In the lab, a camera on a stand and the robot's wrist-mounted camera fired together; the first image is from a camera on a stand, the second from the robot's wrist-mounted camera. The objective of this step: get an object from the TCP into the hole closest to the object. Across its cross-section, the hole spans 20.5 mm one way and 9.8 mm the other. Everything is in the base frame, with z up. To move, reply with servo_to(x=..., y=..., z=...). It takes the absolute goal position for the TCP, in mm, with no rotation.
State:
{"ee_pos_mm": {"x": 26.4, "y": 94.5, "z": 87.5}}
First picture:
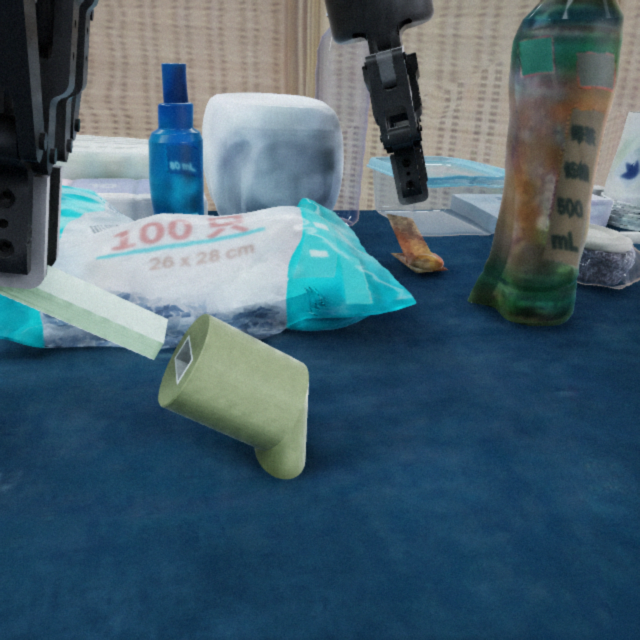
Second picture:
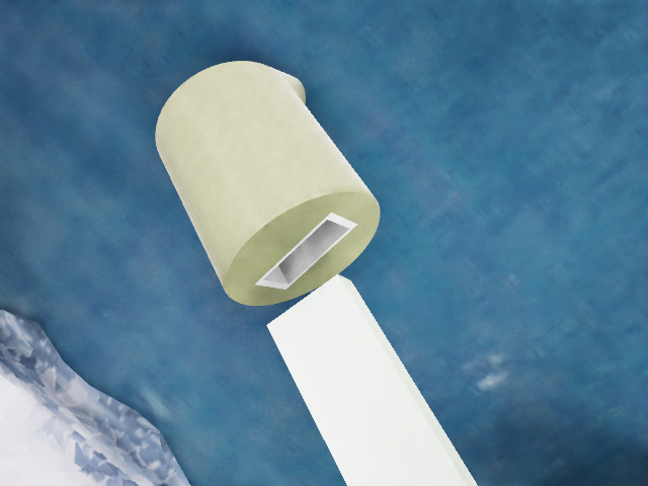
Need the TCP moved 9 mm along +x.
servo_to(x=35.4, y=94.5, z=87.5)
